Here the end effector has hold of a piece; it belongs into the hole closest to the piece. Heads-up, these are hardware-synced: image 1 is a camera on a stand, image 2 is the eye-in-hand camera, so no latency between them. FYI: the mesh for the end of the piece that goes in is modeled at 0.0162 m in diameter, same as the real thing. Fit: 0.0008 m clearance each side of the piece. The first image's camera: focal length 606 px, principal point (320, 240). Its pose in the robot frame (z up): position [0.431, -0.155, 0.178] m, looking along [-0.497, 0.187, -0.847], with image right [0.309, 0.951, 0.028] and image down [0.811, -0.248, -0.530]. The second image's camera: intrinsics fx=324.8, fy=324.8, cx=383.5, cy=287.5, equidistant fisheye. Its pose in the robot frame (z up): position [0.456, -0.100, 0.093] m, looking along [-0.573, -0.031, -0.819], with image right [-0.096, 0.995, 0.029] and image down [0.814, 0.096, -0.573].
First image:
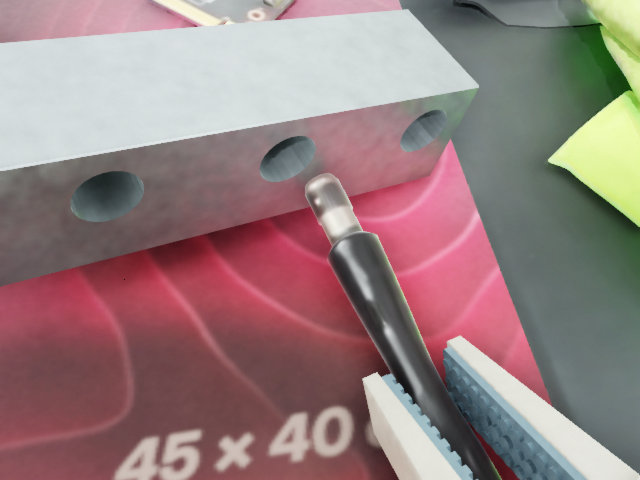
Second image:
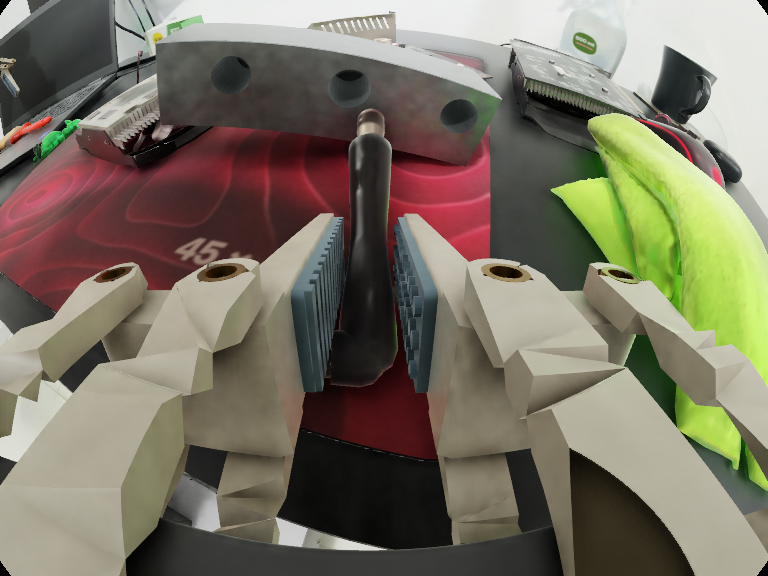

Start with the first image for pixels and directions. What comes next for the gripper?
Tilt the piece's tail end 7° right and 6° to the near side, pivoting on its leading end. Move the piece 4.0 mm left and 14.9 mm to the near side. Then slide it straight in.
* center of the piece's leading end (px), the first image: (319, 182)
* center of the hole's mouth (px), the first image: (288, 159)
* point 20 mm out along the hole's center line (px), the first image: (321, 211)
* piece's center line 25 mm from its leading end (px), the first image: (353, 252)
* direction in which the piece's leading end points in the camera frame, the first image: [-0.40, -0.85, 0.35]
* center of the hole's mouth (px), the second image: (349, 89)
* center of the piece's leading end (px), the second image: (371, 117)
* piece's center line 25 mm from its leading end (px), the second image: (369, 152)
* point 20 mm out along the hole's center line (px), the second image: (349, 107)
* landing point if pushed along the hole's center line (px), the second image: (370, 114)
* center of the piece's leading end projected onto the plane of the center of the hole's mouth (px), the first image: (314, 175)
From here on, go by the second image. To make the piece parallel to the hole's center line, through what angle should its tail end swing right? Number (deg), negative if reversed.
+5
